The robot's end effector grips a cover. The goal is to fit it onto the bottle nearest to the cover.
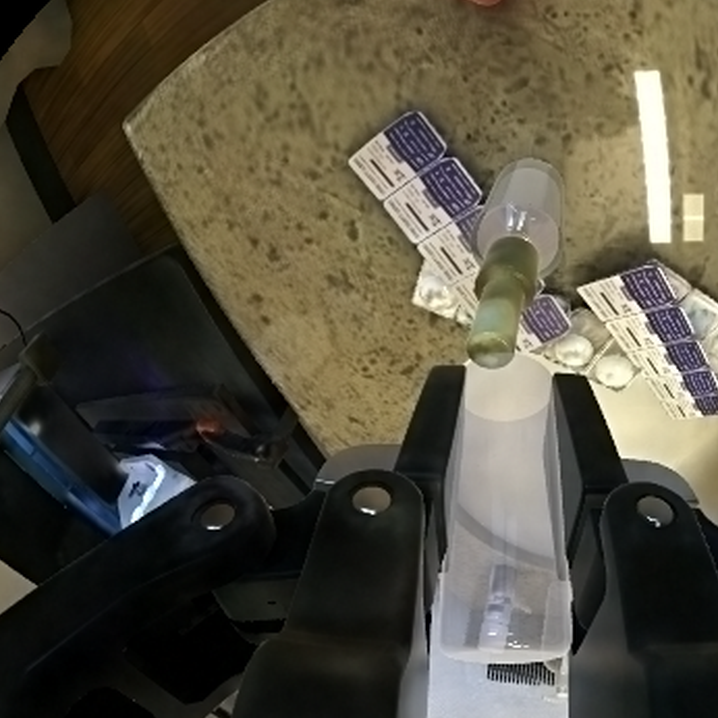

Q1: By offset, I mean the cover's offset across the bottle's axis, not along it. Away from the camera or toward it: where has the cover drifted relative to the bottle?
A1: Toward it
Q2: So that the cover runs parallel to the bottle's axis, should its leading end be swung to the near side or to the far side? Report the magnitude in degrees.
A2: Near side, 1°
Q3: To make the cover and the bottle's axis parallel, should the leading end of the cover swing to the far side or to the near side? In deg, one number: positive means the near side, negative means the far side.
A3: +1
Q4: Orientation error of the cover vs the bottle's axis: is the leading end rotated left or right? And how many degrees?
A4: Left, 8°
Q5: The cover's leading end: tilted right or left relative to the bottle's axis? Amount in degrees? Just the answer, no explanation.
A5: Left, 8°
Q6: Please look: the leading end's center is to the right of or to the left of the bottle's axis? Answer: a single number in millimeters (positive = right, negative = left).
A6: +5.2
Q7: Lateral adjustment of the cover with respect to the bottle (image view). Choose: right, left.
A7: Left
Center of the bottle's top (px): [489, 353]
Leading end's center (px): [504, 389]
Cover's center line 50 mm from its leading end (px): [504, 630]
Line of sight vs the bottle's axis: 41°
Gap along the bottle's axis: 14.0 mm
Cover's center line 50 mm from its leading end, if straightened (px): [456, 625]
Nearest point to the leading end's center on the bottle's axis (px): [479, 393]
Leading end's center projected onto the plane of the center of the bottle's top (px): [512, 348]
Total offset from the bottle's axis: 6.1 mm
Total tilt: 8°
